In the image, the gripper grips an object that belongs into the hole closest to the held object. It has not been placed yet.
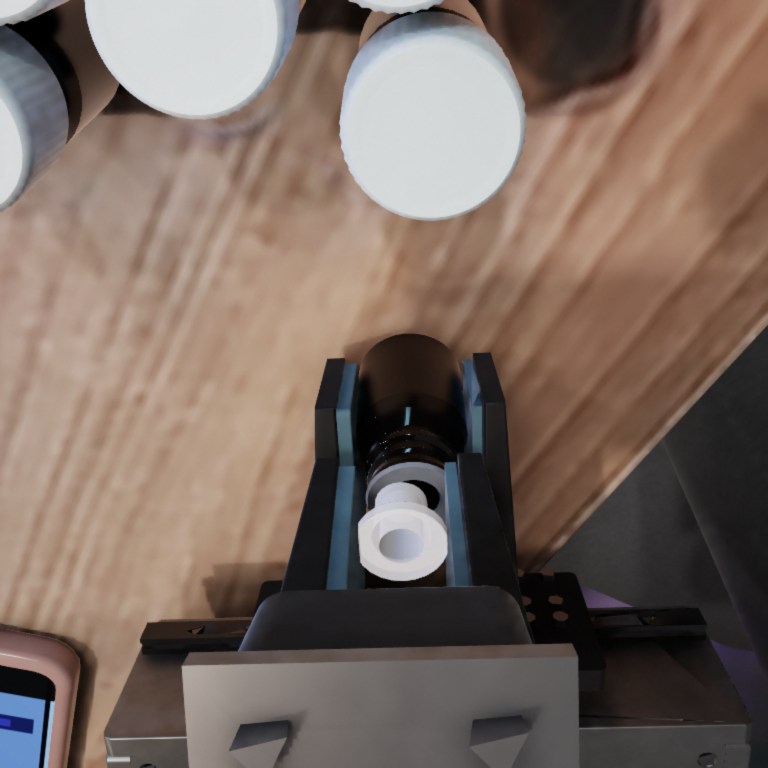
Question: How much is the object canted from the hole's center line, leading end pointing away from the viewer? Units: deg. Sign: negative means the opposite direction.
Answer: 5
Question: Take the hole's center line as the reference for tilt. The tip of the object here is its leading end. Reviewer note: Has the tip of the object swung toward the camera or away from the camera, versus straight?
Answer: The tip has swung 5° away from the camera.
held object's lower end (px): (401, 502)
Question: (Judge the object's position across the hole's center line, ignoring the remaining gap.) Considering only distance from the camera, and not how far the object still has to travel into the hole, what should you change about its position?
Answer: Move it farther from the camera
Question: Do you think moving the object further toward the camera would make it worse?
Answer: Yes
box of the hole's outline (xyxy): [385, 481, 440, 520]
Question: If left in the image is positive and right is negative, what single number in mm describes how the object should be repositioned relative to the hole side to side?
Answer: -2.4 mm
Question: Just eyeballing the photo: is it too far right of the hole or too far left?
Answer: It's too far left.
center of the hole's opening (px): (413, 501)
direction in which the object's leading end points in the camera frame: [0.01, -0.50, 0.86]
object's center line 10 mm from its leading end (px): (401, 537)
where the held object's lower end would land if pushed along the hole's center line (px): (400, 484)
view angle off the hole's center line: 43°
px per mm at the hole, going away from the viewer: 3.7
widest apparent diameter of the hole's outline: 54 px
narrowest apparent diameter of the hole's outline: 39 px
